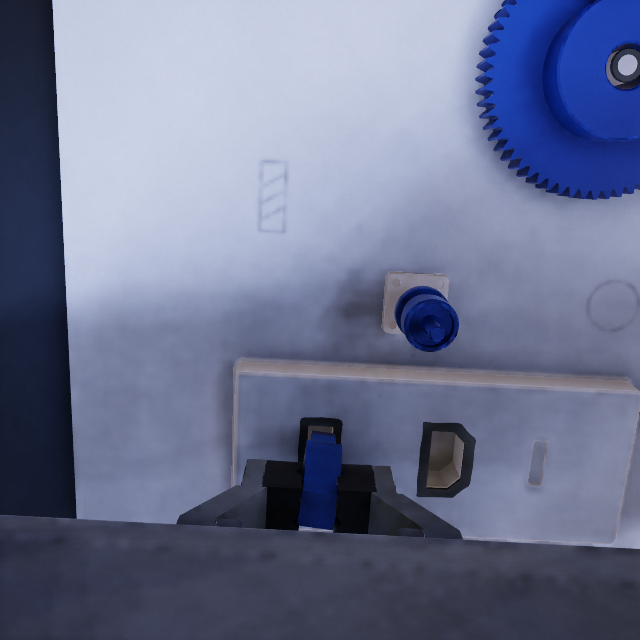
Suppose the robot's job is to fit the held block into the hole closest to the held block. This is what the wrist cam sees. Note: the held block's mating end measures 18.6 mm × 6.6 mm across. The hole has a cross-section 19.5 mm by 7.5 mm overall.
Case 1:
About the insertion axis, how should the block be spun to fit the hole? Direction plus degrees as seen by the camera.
CCW 6°

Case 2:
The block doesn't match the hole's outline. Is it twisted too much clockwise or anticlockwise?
clockwise

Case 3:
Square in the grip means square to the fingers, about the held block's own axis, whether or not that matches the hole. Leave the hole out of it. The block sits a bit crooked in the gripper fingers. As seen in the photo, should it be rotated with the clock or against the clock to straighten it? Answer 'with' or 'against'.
against

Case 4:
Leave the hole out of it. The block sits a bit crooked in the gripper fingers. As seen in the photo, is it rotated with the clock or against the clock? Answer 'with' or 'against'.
with

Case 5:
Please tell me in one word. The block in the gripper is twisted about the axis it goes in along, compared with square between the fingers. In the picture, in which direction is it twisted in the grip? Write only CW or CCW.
CW

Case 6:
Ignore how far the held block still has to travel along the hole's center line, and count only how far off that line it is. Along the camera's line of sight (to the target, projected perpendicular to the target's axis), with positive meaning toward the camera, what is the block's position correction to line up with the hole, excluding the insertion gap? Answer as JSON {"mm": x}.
{"mm": -0.7}

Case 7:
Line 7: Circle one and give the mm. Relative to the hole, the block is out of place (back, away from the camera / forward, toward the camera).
Forward, toward the camera, 0.7 mm

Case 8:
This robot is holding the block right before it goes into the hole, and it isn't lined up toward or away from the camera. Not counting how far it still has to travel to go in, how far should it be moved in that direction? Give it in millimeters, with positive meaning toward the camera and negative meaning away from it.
-0.7 mm
